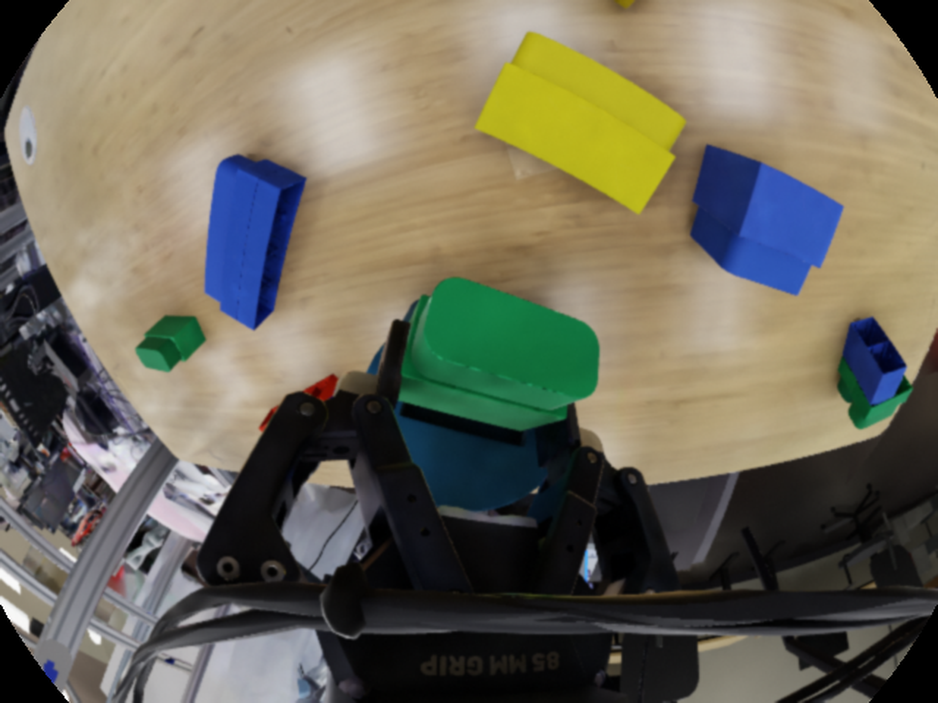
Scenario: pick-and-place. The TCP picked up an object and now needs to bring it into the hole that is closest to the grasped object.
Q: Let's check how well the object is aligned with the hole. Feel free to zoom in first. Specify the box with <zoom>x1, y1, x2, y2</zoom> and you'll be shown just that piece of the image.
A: <zoom>260, 200, 570, 510</zoom>
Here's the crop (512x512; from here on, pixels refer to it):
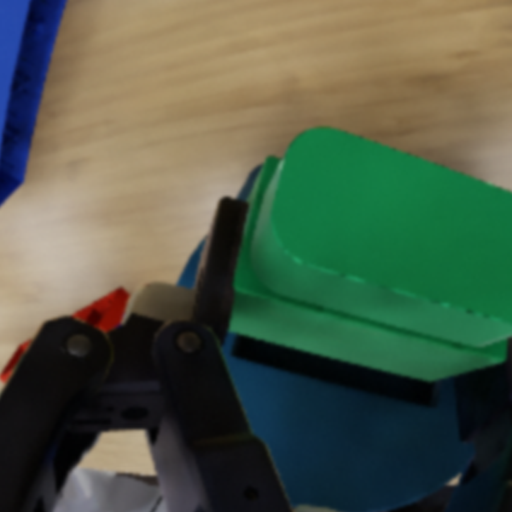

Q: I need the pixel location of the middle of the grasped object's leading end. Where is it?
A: (337, 301)

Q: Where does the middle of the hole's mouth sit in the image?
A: (346, 332)

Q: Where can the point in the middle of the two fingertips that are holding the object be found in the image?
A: (358, 257)

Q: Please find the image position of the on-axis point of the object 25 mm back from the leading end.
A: (370, 276)

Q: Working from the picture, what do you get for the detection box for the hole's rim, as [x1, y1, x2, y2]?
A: [229, 258, 454, 408]

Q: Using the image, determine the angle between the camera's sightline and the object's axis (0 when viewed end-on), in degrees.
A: 23

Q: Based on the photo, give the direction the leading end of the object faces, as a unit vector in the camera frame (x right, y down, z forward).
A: [-0.32, 0.31, 0.90]

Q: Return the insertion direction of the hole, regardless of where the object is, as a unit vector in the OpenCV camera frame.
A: [-0.12, 0.43, 0.89]

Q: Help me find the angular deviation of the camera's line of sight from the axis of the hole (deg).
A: 19

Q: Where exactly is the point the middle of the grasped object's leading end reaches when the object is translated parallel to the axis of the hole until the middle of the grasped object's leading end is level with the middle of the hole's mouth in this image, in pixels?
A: (328, 331)

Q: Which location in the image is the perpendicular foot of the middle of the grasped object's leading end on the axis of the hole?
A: (357, 302)

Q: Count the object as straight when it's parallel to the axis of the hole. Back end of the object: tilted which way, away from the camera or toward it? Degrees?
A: Toward the camera, 3°

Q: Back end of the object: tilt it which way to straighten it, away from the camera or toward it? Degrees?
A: Away from the camera, 3°

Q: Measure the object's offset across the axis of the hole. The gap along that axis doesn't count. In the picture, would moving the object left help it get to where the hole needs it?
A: No

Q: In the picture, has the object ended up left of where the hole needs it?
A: Yes

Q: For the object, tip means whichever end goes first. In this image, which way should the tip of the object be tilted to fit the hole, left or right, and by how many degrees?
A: Right, 13 degrees

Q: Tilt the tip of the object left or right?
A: Right

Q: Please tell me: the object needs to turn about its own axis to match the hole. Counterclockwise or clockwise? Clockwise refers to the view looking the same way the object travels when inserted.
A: Clockwise

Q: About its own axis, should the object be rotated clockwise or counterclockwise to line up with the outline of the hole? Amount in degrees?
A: 4° clockwise
